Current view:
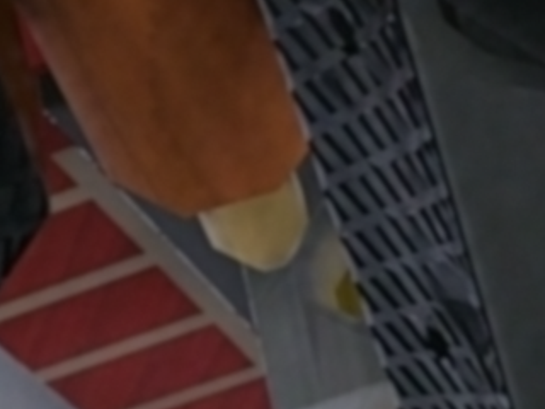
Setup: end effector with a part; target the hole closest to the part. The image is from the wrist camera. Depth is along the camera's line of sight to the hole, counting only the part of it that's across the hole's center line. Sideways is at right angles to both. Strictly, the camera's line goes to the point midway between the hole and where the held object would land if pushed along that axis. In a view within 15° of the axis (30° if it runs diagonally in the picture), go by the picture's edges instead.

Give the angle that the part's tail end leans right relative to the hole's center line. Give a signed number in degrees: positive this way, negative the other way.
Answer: 9
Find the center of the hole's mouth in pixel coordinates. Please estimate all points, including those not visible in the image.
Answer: [360, 256]
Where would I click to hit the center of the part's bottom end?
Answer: [270, 249]
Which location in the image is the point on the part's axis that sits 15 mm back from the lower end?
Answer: [215, 119]
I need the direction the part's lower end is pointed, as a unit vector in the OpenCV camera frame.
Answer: [0.27, 0.59, 0.76]
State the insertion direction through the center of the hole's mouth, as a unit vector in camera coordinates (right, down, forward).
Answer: [0.41, 0.50, 0.76]
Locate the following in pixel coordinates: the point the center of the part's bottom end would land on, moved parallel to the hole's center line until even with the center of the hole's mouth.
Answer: [303, 286]
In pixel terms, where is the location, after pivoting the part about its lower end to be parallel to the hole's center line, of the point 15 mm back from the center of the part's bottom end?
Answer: [178, 143]
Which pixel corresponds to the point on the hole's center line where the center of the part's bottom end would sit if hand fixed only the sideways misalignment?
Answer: [330, 218]
